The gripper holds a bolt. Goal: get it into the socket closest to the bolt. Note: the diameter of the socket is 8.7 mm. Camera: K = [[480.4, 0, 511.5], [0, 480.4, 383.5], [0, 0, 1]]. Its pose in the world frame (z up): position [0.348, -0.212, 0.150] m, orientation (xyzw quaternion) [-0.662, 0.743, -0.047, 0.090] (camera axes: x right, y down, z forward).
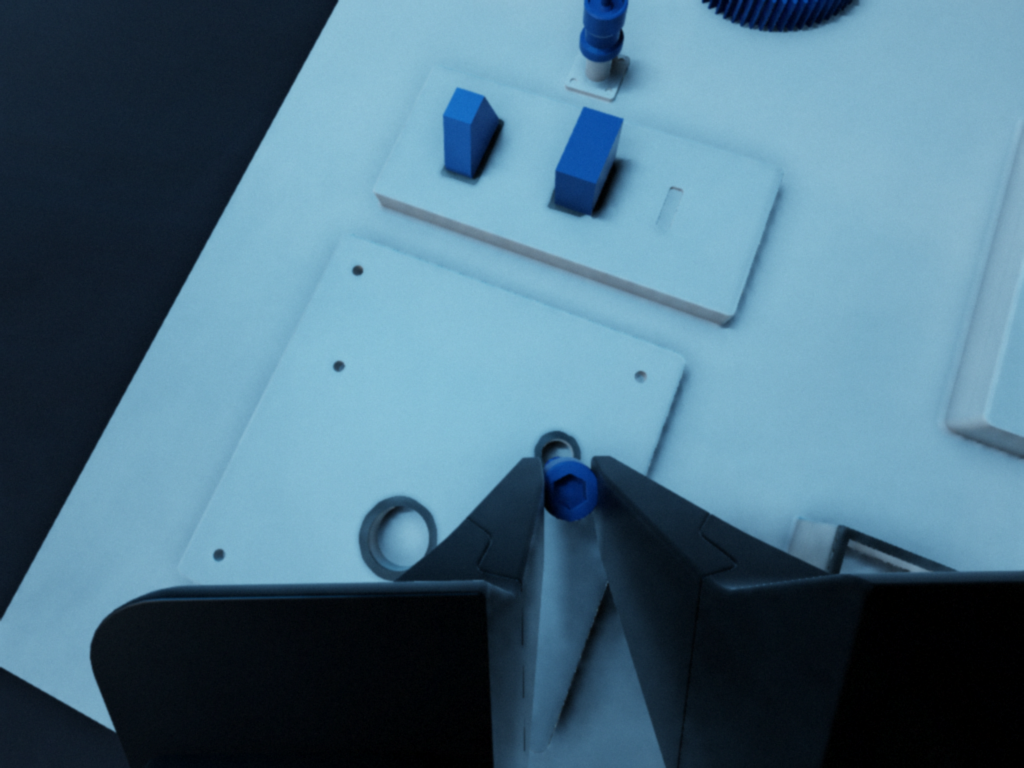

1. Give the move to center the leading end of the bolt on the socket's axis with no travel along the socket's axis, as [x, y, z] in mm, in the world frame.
[4.6, -0.5, 0.0]
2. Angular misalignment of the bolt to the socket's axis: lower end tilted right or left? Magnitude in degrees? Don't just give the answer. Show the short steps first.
Lower end at [558, 471]
20 mm back along its center line: [566, 484]
If it were straight, that would be at [560, 470]
The difference has a component of 5.5 px right
At about 4.55 px/mm, that's 5.5 / 4.55 = 1.2 mm
Its top leans asin(1.2 / 20) = 3° that way, so its lower end points left
Answer: Left, 3 degrees
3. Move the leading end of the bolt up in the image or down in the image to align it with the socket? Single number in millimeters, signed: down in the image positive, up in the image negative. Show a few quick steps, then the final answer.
Lower end at [558, 471], socket at [557, 454]
Gap along the axis ≈ 5.3 mm
Pushed straight in, it lands at [557, 471]
Its miss has a component of 17.2 px down in the image
Scale that way ≈ 3.7 px/mm
Offset = 17.2 / 3.7 = 4.6 mm
Answer: -4.6
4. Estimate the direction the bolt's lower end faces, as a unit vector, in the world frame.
[0.16, 0.04, -0.99]
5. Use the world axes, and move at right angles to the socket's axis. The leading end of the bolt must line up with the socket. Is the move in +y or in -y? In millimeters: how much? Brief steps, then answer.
Move right ≈ 0.0 mm, along [-0.11, -0.99, 0.00]
Move down in the image ≈ -4.6 mm, along [-0.99, 0.11, 0.00]
y: 0.0 × -0.99 + -4.6 × 0.11 = -0.5 mm
Answer: -y, 0.5 mm
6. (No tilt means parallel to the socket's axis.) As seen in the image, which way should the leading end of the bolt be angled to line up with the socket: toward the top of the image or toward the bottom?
bottom
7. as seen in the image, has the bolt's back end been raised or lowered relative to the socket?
it's been lowered.
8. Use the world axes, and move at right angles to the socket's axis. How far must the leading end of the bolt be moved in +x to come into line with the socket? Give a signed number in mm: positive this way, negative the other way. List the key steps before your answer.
Move right ≈ 0.0 mm, along [-0.11, -0.99, 0.00]
Move down in the image ≈ -4.6 mm, along [-0.99, 0.11, 0.00]
x: 0.0 × -0.11 + -4.6 × -0.99 = 4.6 mm
Answer: 4.6
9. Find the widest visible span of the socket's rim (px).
33 px
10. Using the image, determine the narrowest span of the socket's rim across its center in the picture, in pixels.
32 px
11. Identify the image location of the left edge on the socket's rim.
[541, 454]
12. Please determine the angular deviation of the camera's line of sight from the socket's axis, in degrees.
3 degrees
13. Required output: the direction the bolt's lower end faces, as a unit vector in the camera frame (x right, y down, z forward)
[0.01, 0.04, 1.00]
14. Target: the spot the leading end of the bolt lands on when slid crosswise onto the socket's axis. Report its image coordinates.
[557, 453]
